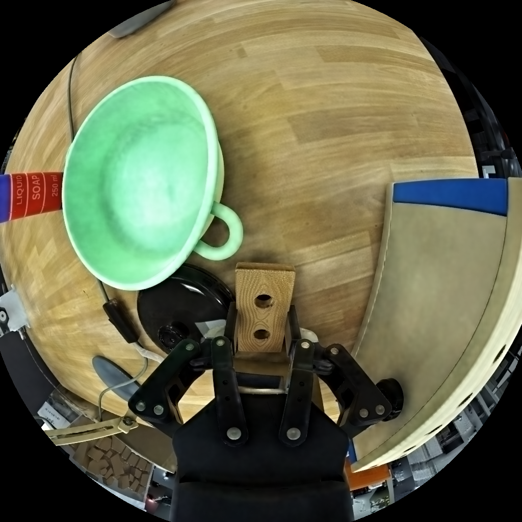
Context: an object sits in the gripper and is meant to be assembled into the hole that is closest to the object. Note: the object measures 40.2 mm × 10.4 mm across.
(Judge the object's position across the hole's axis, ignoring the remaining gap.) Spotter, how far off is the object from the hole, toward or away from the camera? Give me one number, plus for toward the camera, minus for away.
-17.5 mm
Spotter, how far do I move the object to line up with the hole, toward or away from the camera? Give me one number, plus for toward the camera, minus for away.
+17.5 mm
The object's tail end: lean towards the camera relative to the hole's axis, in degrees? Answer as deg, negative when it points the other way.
10
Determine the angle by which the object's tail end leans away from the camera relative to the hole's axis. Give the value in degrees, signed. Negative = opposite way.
-10
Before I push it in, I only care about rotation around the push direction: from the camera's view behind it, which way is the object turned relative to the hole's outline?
Counterclockwise
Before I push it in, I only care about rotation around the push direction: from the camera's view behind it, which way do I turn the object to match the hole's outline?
Clockwise
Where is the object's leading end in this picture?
x=259, y=348
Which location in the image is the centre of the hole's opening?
x=257, y=381
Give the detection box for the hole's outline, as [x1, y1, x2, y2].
[232, 372, 280, 389]
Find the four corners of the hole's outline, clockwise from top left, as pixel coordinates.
x=235, y=372, x=280, y=376, x=280, y=389, x=232, y=384
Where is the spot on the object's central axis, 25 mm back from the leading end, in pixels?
x=260, y=331
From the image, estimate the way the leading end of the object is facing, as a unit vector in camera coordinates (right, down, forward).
[-0.05, 0.89, 0.45]
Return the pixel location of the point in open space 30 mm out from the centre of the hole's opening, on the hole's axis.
x=258, y=361
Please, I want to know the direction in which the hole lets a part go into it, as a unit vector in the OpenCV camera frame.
[-0.05, 0.95, 0.29]
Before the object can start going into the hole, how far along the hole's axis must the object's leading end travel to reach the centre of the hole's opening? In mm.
30.4 mm
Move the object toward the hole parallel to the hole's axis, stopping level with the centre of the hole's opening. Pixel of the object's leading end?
x=258, y=368
